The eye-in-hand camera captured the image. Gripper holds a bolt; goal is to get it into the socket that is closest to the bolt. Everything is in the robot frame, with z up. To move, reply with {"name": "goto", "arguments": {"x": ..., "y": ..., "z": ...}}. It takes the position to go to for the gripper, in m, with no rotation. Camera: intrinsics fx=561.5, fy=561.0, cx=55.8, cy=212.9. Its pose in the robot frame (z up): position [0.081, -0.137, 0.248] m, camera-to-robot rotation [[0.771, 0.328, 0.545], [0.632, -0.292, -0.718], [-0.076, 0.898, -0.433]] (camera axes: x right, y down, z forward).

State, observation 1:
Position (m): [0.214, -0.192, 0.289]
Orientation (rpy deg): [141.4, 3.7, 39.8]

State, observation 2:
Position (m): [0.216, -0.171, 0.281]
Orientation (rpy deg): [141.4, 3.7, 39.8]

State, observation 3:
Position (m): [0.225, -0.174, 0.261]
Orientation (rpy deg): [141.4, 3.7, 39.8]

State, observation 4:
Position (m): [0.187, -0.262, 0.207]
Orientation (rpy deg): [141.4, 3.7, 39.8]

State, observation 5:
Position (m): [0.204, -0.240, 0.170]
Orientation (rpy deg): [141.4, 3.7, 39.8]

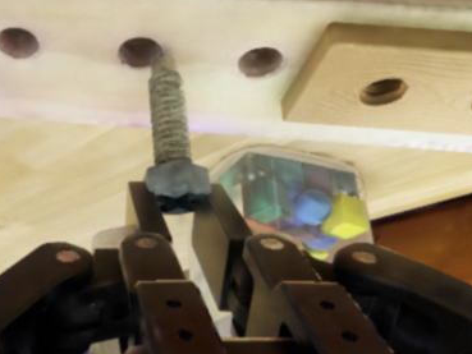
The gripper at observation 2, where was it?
[0.216, -0.171, 0.281]
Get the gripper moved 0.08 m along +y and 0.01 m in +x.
{"name": "goto", "arguments": {"x": 0.214, "y": -0.160, "z": 0.170}}
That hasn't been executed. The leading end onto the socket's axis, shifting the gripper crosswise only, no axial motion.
{"name": "goto", "arguments": {"x": 0.197, "y": -0.245, "z": 0.170}}
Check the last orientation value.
[141.4, 3.7, 39.8]
